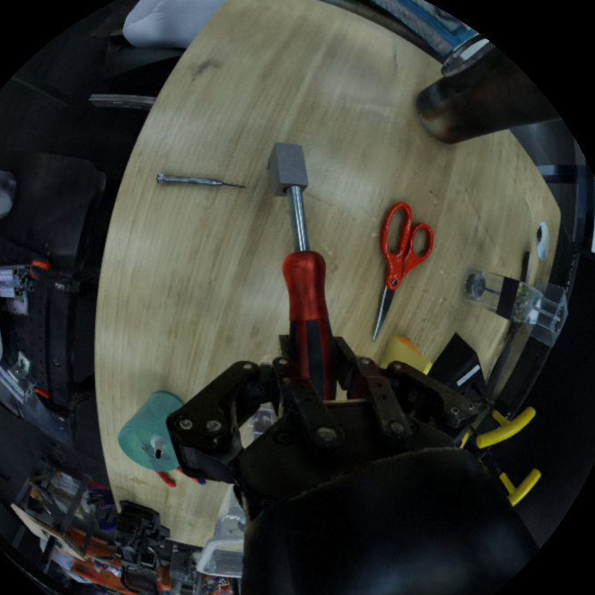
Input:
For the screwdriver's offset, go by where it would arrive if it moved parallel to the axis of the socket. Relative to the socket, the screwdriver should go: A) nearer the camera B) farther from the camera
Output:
B

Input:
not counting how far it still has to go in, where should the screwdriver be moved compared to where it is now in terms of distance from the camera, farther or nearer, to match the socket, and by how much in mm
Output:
farther, 6.8 mm

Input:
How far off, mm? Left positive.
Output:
-3.0 mm

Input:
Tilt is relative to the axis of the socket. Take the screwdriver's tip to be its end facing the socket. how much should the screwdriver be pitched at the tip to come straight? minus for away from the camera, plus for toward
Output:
-2°
